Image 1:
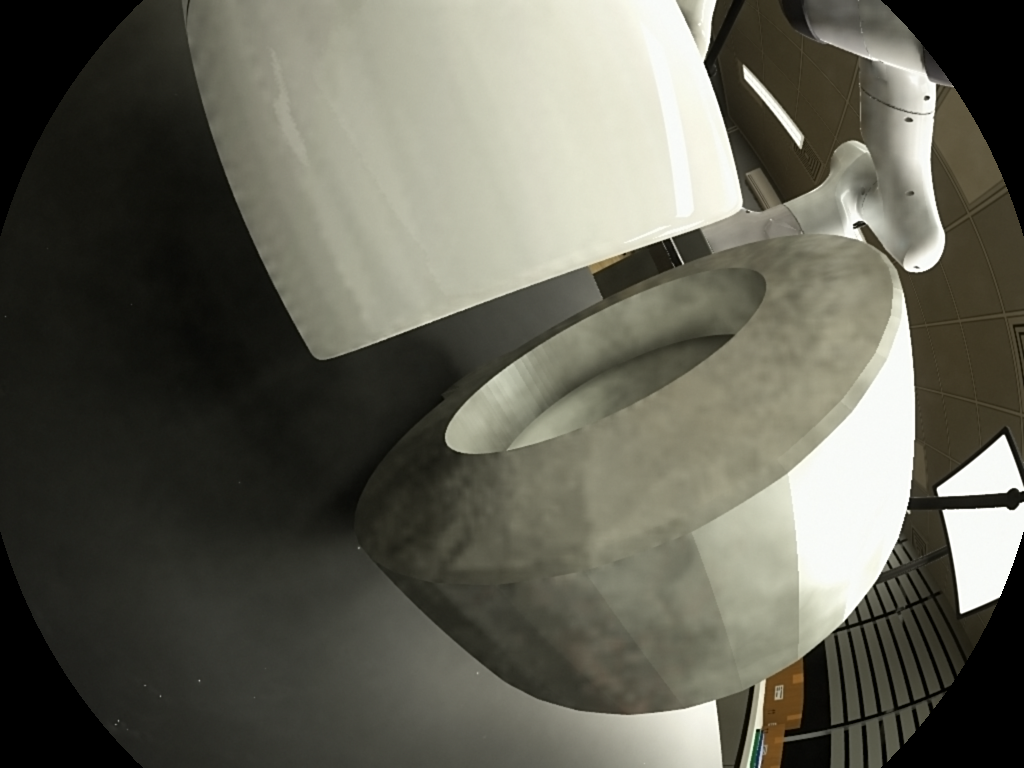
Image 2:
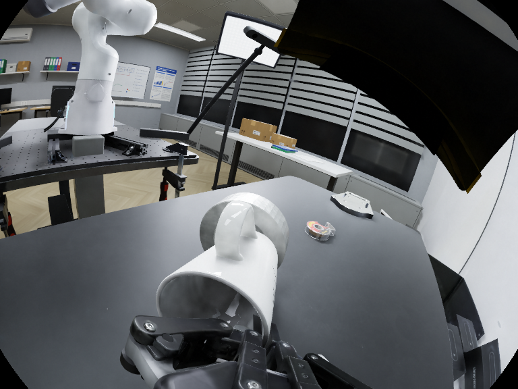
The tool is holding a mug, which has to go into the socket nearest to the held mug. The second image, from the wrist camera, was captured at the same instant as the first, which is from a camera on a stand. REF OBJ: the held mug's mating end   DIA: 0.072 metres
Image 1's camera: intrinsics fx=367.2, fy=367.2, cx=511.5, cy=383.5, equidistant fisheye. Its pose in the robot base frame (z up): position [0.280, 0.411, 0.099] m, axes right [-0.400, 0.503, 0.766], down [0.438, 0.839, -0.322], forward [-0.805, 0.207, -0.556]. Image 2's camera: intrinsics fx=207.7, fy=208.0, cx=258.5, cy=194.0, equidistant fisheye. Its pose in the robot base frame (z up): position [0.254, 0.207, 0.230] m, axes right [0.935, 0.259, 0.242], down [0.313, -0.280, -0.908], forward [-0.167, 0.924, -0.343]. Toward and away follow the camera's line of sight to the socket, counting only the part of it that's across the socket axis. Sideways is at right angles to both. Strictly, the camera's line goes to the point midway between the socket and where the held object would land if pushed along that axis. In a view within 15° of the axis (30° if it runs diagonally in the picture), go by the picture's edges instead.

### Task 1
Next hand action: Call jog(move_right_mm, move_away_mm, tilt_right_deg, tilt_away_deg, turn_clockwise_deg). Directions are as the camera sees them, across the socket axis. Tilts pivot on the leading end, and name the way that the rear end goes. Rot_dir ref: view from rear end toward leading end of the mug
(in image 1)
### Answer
jog(4.9, 19.6, -10, 5, 0)
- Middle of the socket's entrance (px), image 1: (595, 343)
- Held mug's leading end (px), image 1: (522, 266)
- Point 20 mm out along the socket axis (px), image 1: (550, 262)
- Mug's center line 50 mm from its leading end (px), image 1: (420, 22)
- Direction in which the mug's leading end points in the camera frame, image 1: [0.35, 0.88, 0.33]
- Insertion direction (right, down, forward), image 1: [0.50, 0.84, 0.21]
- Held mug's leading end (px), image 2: (249, 256)
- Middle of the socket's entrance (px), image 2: (239, 244)
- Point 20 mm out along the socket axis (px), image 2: (234, 252)
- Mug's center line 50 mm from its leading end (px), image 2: (237, 275)
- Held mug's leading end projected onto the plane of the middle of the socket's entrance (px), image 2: (254, 248)
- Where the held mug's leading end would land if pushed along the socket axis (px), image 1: (585, 378)

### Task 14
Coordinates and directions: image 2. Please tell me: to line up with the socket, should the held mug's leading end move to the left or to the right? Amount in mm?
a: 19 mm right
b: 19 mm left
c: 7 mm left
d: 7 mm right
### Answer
b
